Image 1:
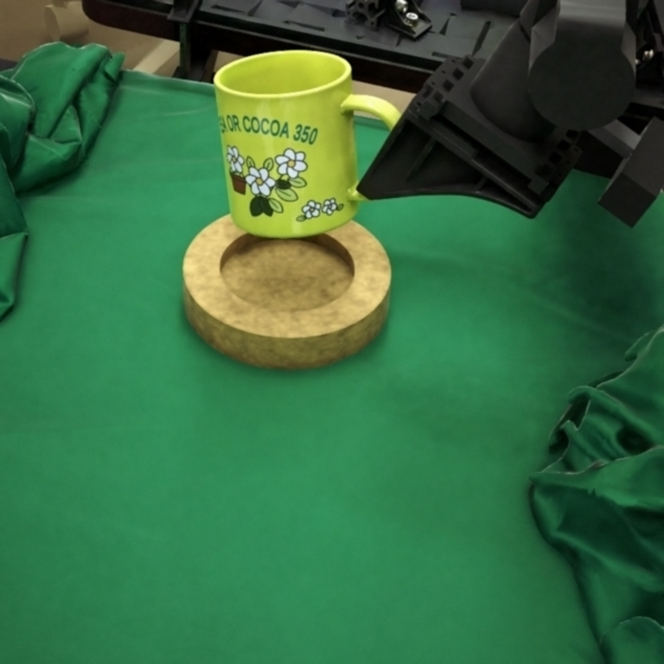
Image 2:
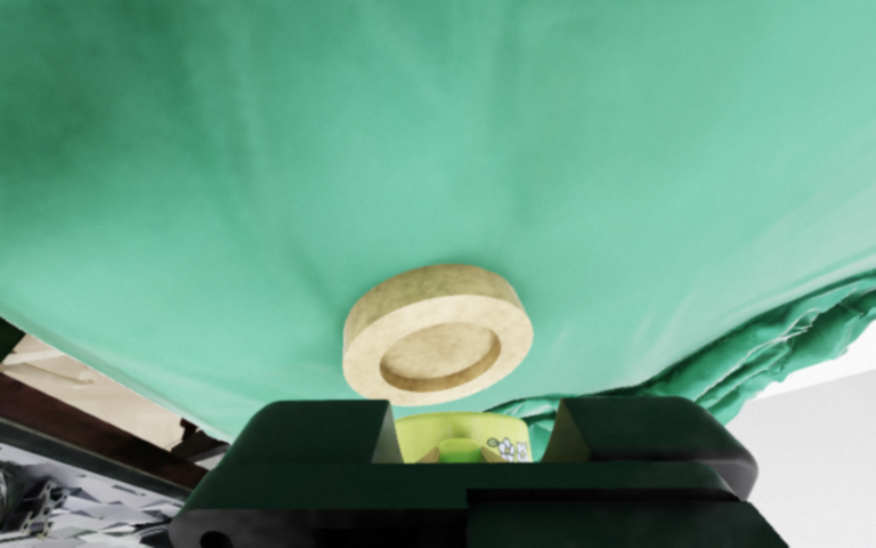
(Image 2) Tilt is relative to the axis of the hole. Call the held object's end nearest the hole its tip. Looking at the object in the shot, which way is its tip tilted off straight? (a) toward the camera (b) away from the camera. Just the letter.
a
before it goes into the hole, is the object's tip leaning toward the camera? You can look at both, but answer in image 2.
yes
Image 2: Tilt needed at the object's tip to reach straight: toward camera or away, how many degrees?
Away, 11°
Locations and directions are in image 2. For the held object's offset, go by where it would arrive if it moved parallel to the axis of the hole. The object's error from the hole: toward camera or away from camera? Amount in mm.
Toward camera, 4.4 mm.
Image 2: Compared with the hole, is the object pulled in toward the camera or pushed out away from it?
Pulled in
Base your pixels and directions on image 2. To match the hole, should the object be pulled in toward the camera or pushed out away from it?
Pushed out
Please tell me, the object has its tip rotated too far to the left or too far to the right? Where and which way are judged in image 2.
Too far to the right.
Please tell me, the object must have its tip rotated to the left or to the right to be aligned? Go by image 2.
To the left.
